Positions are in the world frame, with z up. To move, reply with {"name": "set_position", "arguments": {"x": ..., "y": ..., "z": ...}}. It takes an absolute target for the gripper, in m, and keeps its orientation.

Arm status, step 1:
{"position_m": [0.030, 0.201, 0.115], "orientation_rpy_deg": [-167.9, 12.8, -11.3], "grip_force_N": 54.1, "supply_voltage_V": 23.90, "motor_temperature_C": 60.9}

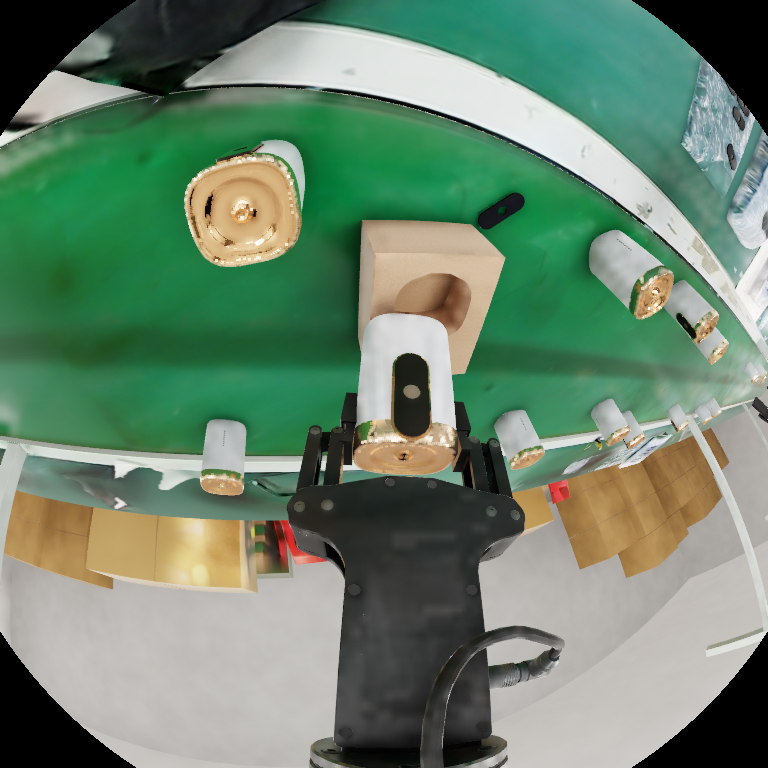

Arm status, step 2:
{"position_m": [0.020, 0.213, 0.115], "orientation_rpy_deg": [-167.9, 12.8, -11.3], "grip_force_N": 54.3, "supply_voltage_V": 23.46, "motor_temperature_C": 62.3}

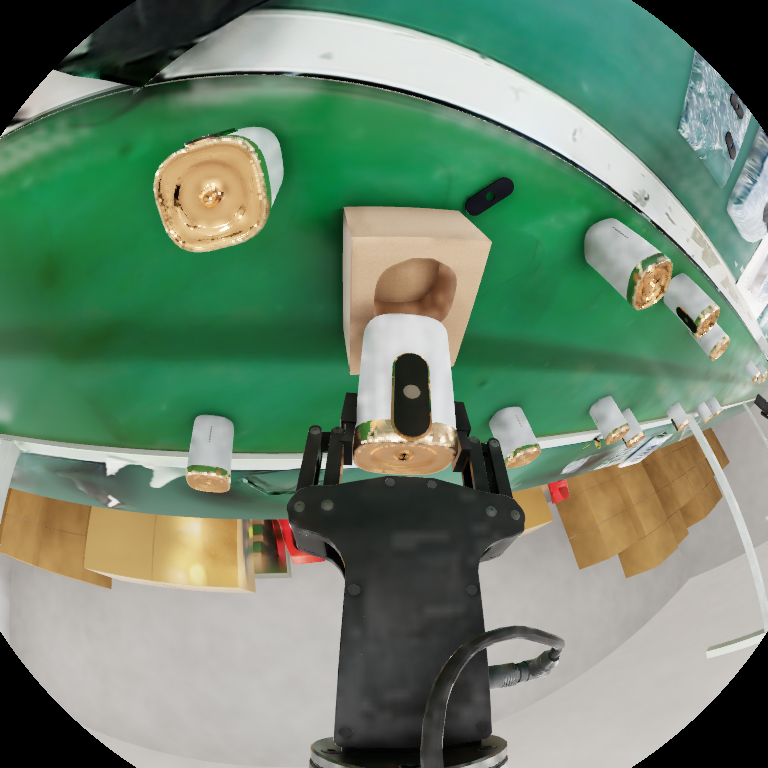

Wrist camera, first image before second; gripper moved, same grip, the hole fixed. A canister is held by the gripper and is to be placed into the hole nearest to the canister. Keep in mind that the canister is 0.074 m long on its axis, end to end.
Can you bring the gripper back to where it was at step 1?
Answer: {"name": "set_position", "arguments": {"x": 0.030, "y": 0.201, "z": 0.115}}
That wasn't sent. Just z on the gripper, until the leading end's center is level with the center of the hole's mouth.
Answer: {"name": "set_position", "arguments": {"x": 0.020, "y": 0.213, "z": 0.095}}
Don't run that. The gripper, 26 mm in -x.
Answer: {"name": "set_position", "arguments": {"x": -0.006, "y": 0.213, "z": 0.115}}
